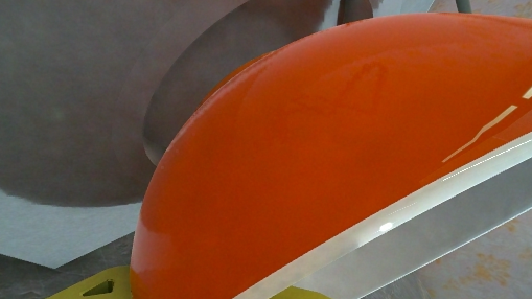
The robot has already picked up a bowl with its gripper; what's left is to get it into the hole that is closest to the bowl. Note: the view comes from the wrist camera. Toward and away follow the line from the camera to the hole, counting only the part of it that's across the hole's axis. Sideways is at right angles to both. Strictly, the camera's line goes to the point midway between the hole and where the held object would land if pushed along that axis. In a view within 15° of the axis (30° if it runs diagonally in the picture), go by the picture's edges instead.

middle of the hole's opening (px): [258, 105]
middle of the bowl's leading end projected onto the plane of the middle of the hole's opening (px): [247, 104]

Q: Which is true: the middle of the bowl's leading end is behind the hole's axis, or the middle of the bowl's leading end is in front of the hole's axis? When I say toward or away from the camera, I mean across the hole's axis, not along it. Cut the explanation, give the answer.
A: in front
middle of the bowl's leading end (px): [258, 121]
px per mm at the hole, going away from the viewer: 1.5

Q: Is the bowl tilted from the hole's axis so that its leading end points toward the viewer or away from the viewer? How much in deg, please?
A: away, 6°

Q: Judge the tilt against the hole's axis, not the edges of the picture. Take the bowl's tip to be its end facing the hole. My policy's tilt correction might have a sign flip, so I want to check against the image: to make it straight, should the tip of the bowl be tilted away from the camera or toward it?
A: The tip should be tilted toward the camera.
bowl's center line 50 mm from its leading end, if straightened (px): [348, 260]
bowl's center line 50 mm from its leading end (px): [351, 256]
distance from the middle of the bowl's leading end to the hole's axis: 5.7 mm
